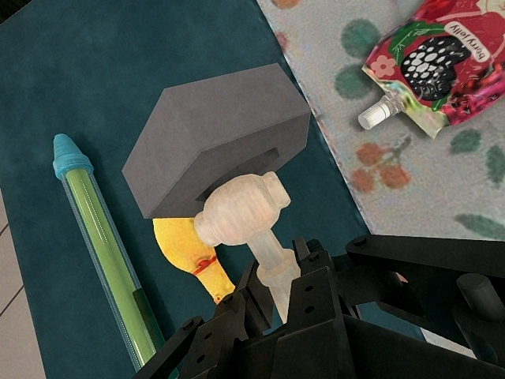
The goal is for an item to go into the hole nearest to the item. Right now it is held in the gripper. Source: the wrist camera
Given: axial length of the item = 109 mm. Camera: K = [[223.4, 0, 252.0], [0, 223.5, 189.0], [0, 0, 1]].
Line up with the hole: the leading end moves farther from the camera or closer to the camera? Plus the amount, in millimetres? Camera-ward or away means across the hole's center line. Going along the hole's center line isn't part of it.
13.1 mm farther
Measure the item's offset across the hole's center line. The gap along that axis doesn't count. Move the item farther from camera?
Yes
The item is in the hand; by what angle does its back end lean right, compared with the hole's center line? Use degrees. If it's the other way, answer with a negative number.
1.1
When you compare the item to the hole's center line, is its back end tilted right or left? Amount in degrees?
1.1° right
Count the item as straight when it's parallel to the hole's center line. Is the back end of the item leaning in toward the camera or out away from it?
away
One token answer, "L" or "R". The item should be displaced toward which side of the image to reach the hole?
R
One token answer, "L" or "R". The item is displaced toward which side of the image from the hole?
L
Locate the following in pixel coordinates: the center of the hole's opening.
x=239, y=177
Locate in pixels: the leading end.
x=225, y=183
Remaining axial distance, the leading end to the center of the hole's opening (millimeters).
2.9 mm
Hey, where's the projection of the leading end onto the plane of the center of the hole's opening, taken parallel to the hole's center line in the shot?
x=222, y=178
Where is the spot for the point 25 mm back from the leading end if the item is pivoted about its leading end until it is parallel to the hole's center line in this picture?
x=251, y=227
